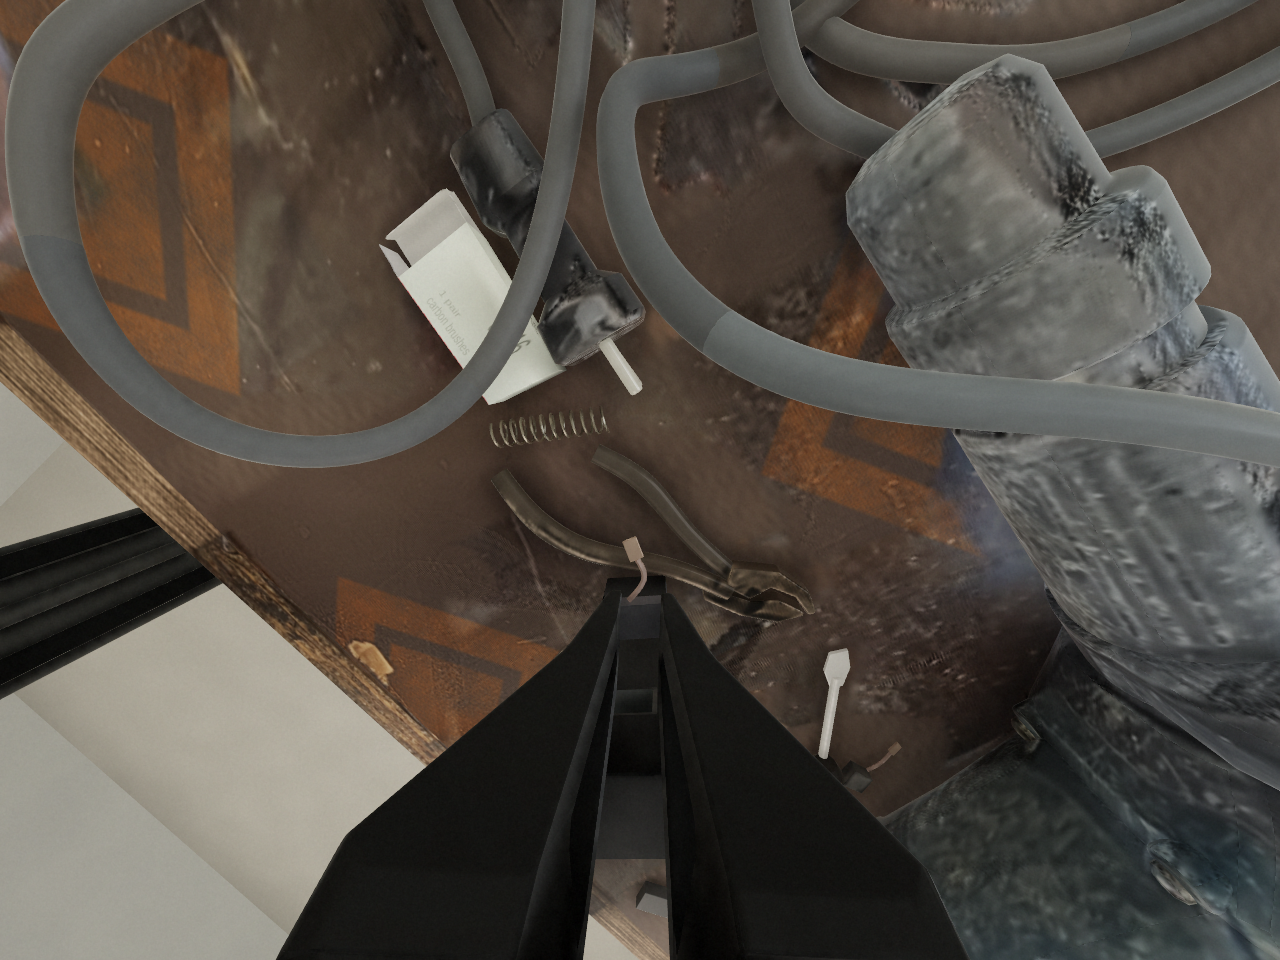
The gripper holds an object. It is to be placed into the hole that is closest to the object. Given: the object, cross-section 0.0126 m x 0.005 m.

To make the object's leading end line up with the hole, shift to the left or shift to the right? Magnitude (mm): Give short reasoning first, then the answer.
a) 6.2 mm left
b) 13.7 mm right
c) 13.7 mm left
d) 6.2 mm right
Leading end at (639, 634), hole at (625, 701)
Gap along the axis ≈ 20.9 mm
Pushed straight in, it lands at (646, 695)
Its miss has a component of 21.5 px to the right
Scale that way ≈ 3.47 px/mm
Offset = 21.5 / 3.47 = 6.2 mm
Answer: a

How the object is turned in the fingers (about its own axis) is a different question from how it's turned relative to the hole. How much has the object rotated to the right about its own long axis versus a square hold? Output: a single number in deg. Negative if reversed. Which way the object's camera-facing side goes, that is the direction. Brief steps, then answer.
Across its leading end, its midline runs from (617, 636) to (661, 632)
Square in the fingers, that would run from (617, 634) to (661, 635)
So it's rolled about 10° to the right
Answer: 10

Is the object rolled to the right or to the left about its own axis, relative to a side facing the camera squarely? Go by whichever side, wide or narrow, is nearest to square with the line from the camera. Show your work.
Across its leading end, its midline runs from (617, 636) to (661, 632)
Square to the camera, that would run from (617, 634) to (661, 634)
So it's rolled about 9° to the right
Answer: right

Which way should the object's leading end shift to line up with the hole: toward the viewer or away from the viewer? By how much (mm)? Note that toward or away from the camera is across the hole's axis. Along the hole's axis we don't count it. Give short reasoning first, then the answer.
Leading end at (639, 634), hole at (625, 701)
Gap along the axis ≈ 20.9 mm
Pushed straight in, it lands at (646, 695)
Its miss has a component of 2.5 px away from the viewer
Scale that way ≈ 2.75 px/mm
Offset = 2.5 / 2.75 = 0.9 mm
Answer: 0.9 mm toward

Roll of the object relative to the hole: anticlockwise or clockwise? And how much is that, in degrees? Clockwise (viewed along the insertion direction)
12° anticlockwise

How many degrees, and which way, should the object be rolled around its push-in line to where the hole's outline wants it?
12° clockwise.

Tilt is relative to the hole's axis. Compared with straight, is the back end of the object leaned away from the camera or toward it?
Away from the camera

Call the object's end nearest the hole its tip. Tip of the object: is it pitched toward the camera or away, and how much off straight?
Toward, 6°

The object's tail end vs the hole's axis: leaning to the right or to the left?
right

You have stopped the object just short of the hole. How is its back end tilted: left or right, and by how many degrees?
Right, 7°

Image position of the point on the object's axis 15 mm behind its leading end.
(640, 583)

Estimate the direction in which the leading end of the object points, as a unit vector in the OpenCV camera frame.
[-0.01, 0.98, 0.17]

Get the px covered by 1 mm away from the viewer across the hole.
2.8

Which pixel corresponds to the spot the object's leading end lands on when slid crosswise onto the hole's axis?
(617, 639)
